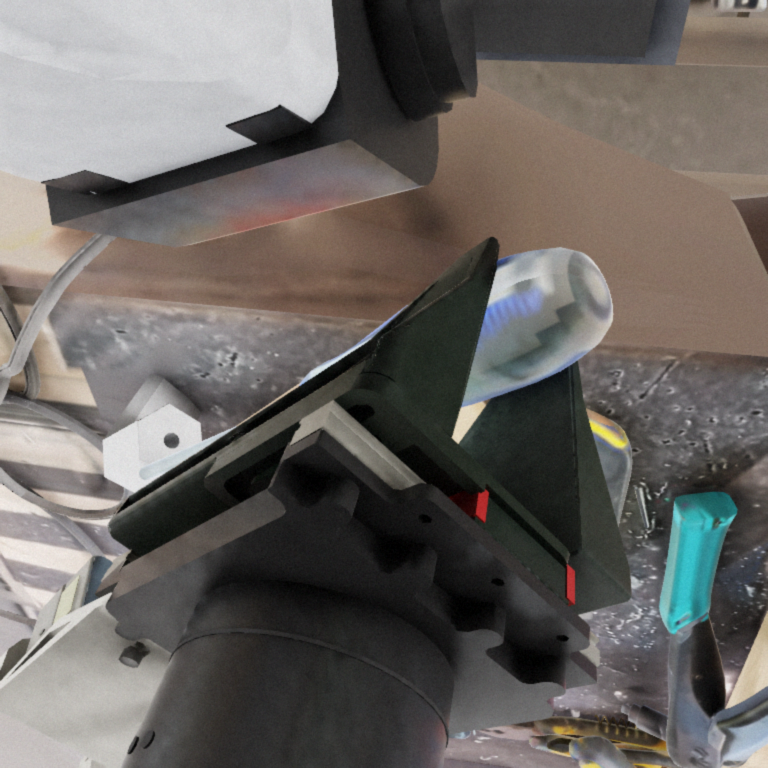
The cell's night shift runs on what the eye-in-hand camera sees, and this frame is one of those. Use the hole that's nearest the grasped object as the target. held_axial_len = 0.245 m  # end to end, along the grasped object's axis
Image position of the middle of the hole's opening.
[171, 440]
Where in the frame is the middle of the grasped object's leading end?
[144, 474]
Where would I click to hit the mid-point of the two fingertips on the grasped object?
[496, 309]
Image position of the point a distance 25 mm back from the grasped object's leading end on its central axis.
[168, 463]
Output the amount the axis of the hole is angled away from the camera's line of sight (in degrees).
29°
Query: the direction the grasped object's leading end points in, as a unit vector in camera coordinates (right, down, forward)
[-0.68, 0.28, 0.67]
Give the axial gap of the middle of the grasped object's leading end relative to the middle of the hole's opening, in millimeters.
6.2 mm
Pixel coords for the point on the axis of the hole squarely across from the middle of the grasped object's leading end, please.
[177, 438]
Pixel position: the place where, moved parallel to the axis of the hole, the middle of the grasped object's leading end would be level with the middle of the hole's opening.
[139, 476]
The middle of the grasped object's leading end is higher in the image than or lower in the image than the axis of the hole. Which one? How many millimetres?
Lower, 9.7 mm
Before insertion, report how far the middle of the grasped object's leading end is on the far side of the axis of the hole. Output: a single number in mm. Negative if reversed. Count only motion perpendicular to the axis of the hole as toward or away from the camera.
-24.2
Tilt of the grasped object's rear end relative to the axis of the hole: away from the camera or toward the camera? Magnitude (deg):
0°
